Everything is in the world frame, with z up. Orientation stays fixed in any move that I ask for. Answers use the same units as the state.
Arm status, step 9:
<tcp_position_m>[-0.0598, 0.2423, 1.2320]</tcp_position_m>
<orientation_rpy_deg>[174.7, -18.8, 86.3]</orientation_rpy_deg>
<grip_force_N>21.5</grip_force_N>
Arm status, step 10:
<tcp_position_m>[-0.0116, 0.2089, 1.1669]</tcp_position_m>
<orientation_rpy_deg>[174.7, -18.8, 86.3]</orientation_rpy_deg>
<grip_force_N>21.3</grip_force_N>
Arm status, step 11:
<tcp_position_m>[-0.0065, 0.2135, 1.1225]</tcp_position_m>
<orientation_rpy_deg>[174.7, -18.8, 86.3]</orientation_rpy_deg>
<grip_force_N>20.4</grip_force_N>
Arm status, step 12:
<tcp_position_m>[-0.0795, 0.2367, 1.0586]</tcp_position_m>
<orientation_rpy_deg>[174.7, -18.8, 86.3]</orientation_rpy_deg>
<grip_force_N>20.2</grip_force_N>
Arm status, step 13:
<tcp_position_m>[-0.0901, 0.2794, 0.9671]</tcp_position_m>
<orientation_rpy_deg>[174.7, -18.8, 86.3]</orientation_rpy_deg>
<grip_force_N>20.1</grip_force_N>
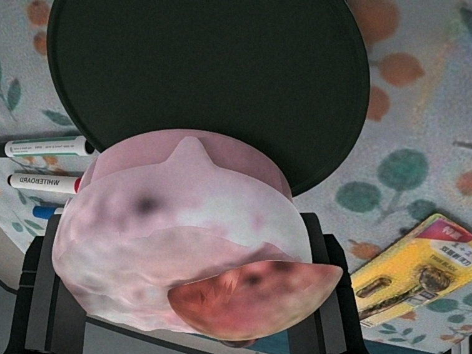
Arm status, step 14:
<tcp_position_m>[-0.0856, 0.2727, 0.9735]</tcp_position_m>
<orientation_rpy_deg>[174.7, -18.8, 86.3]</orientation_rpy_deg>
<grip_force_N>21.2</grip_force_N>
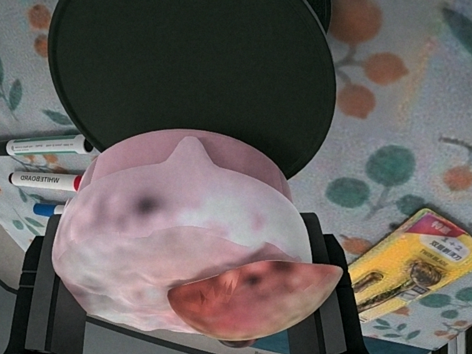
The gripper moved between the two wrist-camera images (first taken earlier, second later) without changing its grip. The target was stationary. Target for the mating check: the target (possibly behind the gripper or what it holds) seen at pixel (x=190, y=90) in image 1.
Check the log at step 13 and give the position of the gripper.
[-0.0901, 0.2794, 0.9671]
